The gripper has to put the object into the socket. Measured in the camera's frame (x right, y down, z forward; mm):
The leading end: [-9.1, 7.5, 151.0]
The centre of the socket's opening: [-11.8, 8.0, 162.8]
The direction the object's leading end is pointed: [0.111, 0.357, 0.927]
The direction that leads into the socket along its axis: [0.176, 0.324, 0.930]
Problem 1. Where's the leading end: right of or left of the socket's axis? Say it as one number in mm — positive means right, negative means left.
4.6
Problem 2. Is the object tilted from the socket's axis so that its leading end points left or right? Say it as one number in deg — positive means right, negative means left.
-4
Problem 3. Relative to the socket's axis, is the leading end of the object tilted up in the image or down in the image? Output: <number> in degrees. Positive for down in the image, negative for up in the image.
2
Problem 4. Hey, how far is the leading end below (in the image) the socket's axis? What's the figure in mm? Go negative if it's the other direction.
3.5
